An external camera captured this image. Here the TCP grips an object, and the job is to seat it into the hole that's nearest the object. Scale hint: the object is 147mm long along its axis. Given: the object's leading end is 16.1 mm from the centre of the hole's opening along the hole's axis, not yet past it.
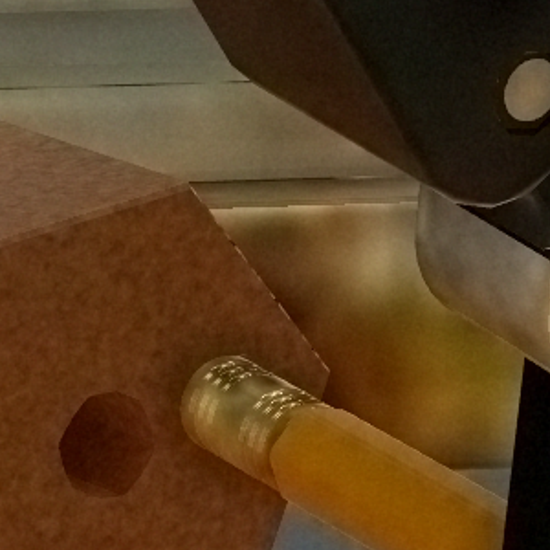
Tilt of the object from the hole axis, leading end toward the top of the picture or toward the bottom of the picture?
Up
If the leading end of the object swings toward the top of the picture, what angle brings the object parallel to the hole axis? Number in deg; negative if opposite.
-6
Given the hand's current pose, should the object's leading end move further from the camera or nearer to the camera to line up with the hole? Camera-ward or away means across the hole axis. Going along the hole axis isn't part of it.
Further
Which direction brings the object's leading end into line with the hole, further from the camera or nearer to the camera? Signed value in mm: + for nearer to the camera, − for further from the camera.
-2.8
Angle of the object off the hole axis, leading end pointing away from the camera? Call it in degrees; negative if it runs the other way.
0
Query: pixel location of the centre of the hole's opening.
(107, 445)
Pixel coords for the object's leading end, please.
(223, 399)
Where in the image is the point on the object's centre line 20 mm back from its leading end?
(362, 479)
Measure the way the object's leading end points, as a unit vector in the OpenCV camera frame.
[-0.53, -0.29, 0.80]
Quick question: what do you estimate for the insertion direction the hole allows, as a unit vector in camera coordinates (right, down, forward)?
[-0.57, -0.20, 0.80]
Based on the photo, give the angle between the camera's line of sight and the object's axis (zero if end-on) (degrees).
35
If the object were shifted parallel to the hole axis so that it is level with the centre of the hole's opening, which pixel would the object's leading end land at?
(107, 357)
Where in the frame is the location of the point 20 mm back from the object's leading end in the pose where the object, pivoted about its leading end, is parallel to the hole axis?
(373, 455)
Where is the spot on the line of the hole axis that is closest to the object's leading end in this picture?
(222, 489)
